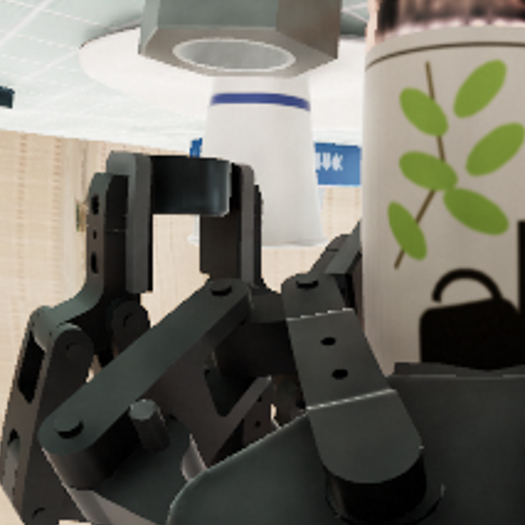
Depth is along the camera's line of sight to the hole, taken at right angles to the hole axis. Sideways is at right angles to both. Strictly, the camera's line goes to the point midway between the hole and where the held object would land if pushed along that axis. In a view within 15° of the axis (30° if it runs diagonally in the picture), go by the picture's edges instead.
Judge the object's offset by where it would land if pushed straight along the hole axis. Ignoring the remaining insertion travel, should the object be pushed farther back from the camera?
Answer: No.
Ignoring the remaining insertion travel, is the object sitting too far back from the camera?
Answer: Yes.
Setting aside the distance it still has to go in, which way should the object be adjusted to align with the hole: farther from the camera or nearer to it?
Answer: Nearer
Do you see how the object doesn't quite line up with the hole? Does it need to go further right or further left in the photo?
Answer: It needs to go further right.
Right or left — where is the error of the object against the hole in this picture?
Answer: Left
